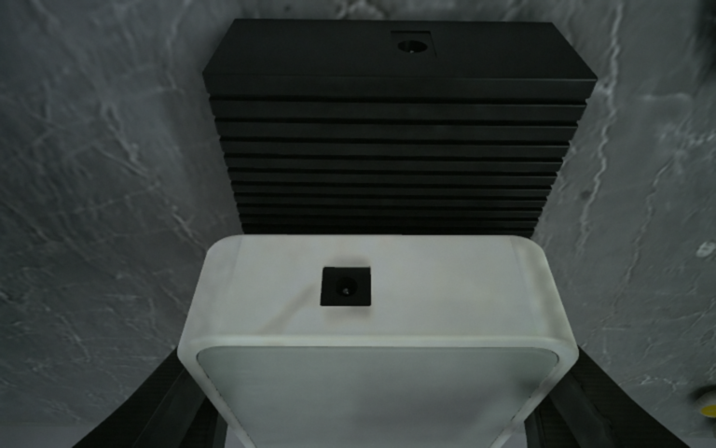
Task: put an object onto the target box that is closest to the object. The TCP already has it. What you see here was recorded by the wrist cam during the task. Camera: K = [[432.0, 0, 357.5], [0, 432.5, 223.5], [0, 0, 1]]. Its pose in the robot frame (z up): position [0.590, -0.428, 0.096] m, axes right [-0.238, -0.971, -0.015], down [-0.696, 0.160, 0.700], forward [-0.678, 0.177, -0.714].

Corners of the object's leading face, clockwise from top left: x=197, y=230, x=555, y=230, x=462, y=409, x=276, y=407
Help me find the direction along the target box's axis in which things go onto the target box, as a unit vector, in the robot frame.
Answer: [0.00, 0.00, -1.00]
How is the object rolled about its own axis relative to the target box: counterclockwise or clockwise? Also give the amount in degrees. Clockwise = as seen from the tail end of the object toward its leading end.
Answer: Counterclockwise, 1°
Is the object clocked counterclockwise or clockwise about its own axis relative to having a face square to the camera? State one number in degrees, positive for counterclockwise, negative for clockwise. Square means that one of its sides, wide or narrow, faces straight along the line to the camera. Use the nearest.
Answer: -1
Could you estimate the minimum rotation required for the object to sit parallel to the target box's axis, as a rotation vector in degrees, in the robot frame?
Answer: [1, 4, 0]
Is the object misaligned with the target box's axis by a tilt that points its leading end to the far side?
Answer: No
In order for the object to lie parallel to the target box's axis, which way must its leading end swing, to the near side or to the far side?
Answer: Far side
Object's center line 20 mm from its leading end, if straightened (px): x=372, y=420
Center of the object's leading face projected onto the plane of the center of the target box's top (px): x=371, y=328
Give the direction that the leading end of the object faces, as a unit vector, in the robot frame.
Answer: [0.07, -0.01, -1.00]
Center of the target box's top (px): x=381, y=314
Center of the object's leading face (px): x=371, y=347
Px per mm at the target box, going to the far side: 2.0
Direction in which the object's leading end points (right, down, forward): [0.01, -0.75, 0.66]
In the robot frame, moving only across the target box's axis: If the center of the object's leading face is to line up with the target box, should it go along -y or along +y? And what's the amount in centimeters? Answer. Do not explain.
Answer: -y, 0.42 cm
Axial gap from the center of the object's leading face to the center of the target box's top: 0.62 cm
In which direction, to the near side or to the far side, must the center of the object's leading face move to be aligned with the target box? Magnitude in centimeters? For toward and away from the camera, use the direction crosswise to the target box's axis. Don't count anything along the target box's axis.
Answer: Near side, 0.68 cm
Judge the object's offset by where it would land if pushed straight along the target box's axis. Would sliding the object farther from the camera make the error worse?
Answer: Yes
